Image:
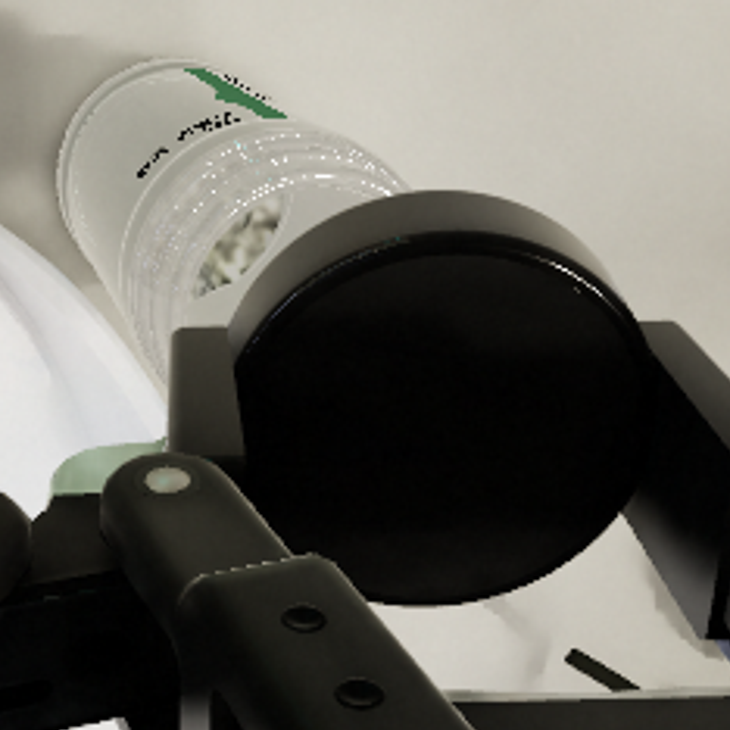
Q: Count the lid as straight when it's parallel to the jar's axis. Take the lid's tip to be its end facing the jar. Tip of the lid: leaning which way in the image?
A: Right
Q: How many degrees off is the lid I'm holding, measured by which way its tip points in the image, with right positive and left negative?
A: 13°
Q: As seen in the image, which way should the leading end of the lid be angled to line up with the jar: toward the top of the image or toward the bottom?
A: bottom
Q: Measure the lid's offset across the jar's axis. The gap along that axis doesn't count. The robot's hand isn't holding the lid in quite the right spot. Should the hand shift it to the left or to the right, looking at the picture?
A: It should shift it to the left.
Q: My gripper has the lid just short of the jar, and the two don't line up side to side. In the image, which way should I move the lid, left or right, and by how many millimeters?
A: Left, 4 mm
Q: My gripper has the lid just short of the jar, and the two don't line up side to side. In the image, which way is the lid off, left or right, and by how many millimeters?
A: Right, 4 mm
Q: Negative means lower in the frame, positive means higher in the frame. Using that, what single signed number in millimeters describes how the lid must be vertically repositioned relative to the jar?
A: -1 mm
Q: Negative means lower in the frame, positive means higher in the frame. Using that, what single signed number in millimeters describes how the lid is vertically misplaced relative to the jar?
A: +1 mm
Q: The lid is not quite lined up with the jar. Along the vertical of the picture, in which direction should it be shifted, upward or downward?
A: Downward
